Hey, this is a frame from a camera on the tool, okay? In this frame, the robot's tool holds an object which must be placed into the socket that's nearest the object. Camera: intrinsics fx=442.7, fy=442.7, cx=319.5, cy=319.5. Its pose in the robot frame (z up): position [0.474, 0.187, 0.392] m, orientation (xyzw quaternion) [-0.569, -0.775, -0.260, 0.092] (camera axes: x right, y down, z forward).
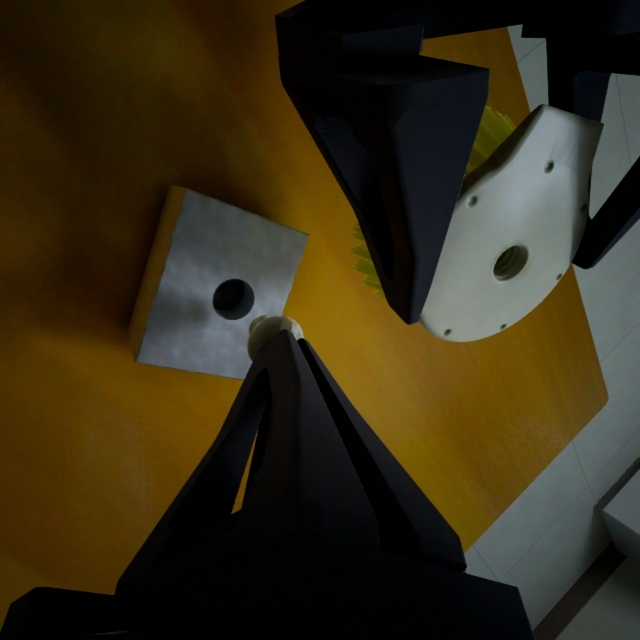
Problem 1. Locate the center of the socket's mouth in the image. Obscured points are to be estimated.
(233, 299)
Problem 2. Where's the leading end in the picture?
(263, 328)
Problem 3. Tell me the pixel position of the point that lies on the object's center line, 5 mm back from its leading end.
(267, 333)
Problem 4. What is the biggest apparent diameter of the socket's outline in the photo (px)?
43 px
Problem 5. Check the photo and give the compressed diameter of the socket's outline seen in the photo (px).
40 px
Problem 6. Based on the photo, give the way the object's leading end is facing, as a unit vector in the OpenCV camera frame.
[-0.41, -0.34, 0.85]
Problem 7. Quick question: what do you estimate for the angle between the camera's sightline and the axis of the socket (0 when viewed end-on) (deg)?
22°
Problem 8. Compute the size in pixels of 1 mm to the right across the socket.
2.5
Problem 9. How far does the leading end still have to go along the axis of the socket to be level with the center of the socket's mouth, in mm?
18.8 mm
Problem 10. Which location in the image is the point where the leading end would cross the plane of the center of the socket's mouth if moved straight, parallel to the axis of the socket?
(248, 313)
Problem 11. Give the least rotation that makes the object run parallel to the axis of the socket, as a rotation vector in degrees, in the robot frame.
[-1, -3, 0]
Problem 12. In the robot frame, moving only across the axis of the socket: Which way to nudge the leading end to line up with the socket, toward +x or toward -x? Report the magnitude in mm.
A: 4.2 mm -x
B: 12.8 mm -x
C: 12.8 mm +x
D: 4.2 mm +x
A
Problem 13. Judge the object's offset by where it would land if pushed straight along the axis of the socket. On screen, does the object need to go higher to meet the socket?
Yes
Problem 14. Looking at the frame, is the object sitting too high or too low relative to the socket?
Too low
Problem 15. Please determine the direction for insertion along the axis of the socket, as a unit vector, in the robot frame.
[0.00, 0.00, -1.00]
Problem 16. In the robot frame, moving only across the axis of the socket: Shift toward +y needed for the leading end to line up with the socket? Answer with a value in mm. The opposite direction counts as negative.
-7.5
